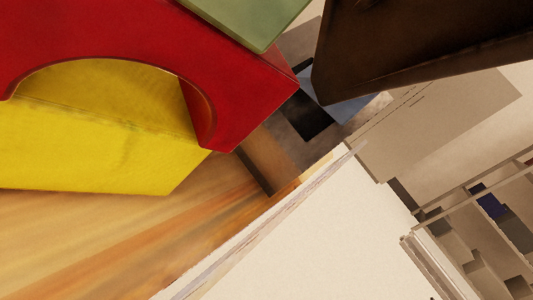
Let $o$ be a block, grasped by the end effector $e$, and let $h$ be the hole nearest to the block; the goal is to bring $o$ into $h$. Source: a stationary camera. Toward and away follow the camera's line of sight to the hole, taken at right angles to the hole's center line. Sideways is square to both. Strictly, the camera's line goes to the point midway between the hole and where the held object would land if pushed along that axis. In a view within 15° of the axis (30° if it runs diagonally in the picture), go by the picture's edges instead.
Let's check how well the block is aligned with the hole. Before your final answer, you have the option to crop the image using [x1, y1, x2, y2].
[180, 0, 440, 260]
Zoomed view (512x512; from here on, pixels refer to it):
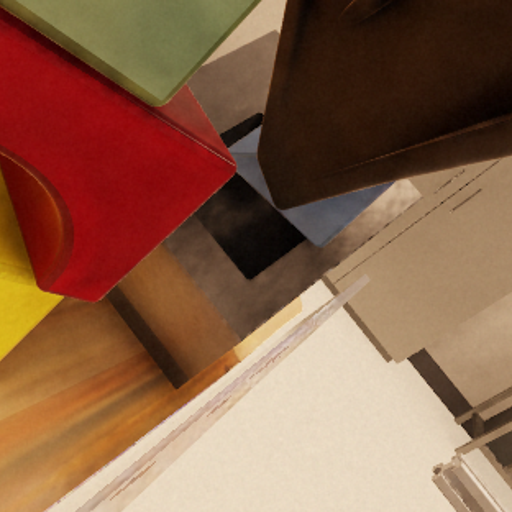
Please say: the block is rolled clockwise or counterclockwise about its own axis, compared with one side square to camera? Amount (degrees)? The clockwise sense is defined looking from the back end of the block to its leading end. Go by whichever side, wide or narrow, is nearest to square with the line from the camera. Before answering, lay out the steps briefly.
Across its leading end, its midline runs from [258, 128] to [354, 216]
Square to the camera, that would run from [253, 132] to [358, 211]
So it's rolled about 8° clockwise
So: 8° clockwise
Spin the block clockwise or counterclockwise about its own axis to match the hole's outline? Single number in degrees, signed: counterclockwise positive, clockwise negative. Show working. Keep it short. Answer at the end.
Across its leading end, its midline runs from [258, 128] to [354, 216]
Matched to the hole, that would run from [262, 125] to [350, 219]
So it's rolled about 6° counterclockwise
So: -6
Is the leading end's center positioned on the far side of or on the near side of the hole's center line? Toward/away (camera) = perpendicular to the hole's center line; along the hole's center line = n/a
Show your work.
Leading end at [305, 171], hole at [254, 190]
Gap along the axis ≈ 3.1 mm
Pushed straight in, it lands at [299, 179]
Its miss has a component of 36.6 px to the far side
Scale that way ≈ 3.68 px/mm
Offset = 36.6 / 3.68 = 9.9 mm
So: far side
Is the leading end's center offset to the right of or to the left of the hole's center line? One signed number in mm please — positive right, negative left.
5.9
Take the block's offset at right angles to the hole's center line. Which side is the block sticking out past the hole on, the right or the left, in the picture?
right
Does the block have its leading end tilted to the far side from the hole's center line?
no
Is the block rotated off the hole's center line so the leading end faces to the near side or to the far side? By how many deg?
8° to the near side
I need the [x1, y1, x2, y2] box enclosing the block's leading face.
[217, 103, 385, 252]
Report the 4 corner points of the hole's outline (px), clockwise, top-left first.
[158, 169], [260, 111], [345, 210], [248, 281]
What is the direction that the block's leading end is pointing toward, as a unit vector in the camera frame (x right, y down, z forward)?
[-0.30, 0.45, 0.84]
